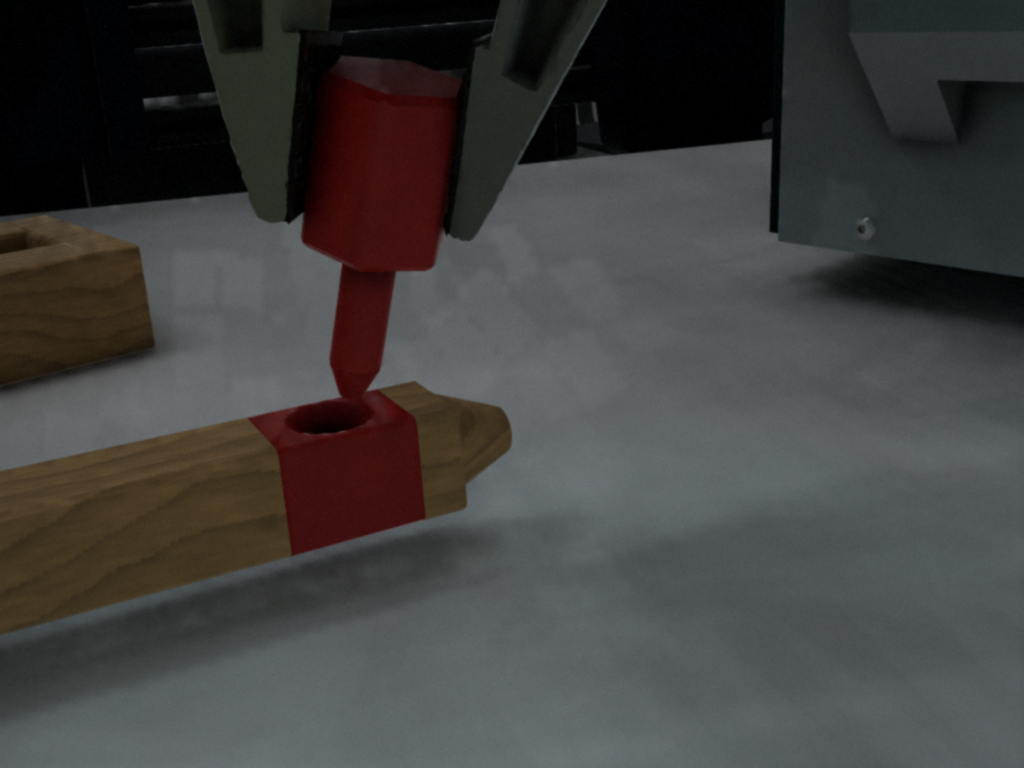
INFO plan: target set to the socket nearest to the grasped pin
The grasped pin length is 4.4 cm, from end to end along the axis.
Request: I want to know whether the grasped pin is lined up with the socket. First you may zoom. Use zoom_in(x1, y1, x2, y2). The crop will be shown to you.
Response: zoom_in(60, 140, 480, 560)
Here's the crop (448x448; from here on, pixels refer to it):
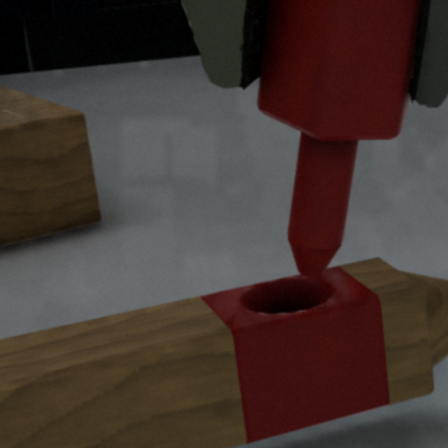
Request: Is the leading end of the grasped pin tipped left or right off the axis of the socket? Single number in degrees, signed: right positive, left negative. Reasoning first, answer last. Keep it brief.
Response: Leading end at (310, 272)
30 mm back along its center line: (342, 50)
If it were straight, that would be at (284, 37)
The difference has a component of 55.1 px right
At about 8.51 px/mm, that's 55.1 / 8.51 = 6.5 mm
Its tail end leans asin(6.5 / 30) = 13° that way, so its leading end points left
=> -13
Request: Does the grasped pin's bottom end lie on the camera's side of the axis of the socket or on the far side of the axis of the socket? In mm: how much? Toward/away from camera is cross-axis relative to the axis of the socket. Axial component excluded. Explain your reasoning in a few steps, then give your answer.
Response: Leading end at (310, 272), socket at (287, 295)
Gap along the axis ≈ 5.0 mm
Pushed straight in, it lands at (314, 309)
Its miss has a component of 16.4 px towards the camera
Scale that way ≈ 2.66 px/mm
Offset = 16.4 / 2.66 = 6.2 mm
=> 6.2 mm to the camera's side
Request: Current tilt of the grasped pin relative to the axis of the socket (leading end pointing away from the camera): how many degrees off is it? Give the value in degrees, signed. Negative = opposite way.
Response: 11
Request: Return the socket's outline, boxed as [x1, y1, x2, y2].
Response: [244, 280, 330, 311]
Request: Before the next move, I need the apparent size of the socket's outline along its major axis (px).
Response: 87
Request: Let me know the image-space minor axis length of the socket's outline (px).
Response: 29
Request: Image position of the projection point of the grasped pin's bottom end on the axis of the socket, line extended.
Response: (283, 260)
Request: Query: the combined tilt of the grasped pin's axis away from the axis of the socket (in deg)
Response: 17
